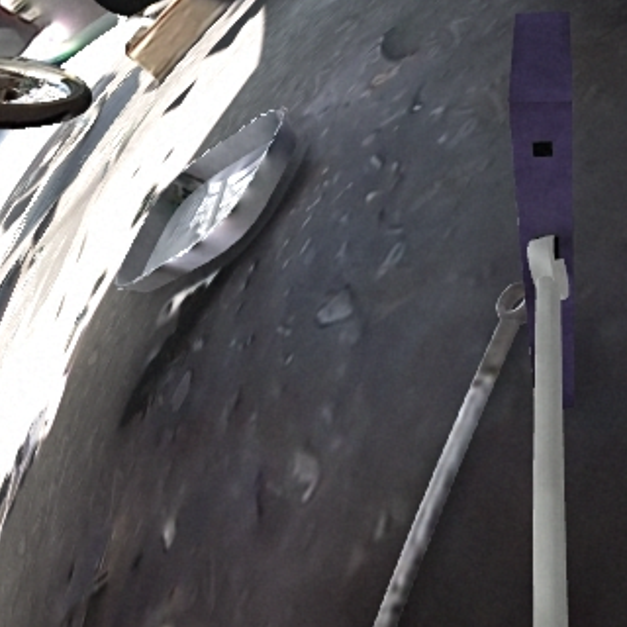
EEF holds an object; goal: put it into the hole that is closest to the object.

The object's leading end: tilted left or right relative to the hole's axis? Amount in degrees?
0°
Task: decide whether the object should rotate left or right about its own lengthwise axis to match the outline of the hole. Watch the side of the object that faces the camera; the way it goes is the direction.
Right
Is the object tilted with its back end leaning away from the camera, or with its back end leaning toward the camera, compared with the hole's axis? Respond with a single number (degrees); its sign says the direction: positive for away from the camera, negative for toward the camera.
-8
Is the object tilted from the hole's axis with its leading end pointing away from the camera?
Yes
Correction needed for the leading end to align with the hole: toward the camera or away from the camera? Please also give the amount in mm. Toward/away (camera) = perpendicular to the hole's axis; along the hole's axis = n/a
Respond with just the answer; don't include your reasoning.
Away, 5 mm
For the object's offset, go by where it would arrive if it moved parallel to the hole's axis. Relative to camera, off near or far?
Near
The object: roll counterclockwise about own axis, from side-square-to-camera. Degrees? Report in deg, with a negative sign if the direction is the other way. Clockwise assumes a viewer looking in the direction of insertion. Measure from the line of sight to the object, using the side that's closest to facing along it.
20
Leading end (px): (548, 249)
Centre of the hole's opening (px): (547, 259)
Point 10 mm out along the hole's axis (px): (547, 289)
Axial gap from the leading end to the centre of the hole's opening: 1 mm
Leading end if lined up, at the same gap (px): (547, 262)
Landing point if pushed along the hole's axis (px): (548, 246)
